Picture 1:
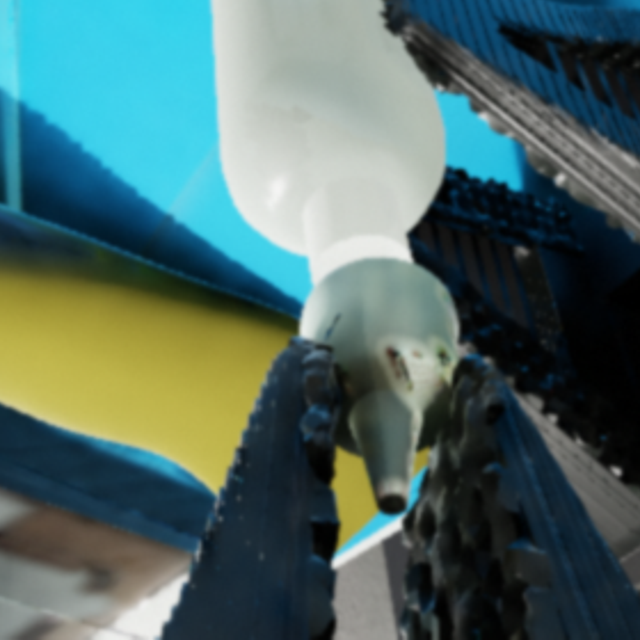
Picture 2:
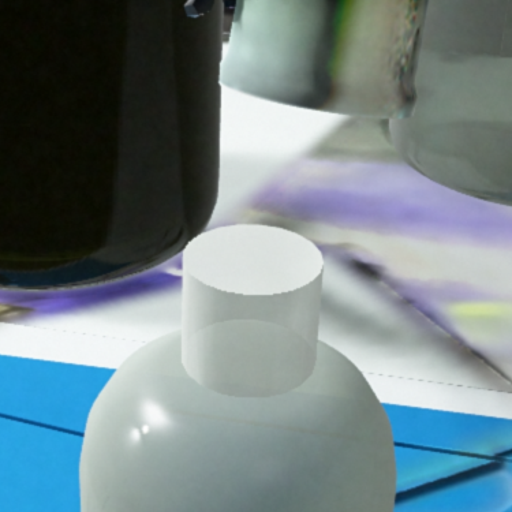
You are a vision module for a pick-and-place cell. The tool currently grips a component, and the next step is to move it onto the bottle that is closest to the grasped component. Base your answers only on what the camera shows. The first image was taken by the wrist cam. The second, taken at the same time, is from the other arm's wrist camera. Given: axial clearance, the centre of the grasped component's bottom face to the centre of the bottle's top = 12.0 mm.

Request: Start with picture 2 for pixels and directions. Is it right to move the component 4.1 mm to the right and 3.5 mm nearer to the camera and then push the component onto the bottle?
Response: No. That move goes the wrong way. Swing the component's rear end 6 degrees to the left and 14 degrees nearer to the camera, pivoting on its leading end. Move the component 4.1 mm to the left and 3.5 mm nearer to the camera. Then slide it straight on.
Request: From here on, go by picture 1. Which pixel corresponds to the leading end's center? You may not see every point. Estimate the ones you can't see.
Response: [379, 323]
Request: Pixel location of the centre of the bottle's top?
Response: [362, 272]
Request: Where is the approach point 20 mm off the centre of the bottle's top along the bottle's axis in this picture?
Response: [390, 425]
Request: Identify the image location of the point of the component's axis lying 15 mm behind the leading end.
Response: [386, 427]
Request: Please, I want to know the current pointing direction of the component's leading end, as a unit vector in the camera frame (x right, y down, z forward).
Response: [-0.06, -0.54, 0.84]
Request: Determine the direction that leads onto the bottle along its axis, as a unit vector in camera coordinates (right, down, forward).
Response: [-0.16, -0.72, 0.68]
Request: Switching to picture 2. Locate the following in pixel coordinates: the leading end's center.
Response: [315, 97]
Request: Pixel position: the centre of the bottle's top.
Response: [252, 257]
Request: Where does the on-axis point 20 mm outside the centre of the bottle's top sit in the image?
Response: [263, 3]
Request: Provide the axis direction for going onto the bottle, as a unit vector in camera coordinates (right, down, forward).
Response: [-0.02, 0.90, 0.43]
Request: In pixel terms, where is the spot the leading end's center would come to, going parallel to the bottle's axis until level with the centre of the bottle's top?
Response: [306, 238]
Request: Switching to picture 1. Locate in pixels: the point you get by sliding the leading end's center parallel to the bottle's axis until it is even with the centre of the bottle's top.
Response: [362, 235]
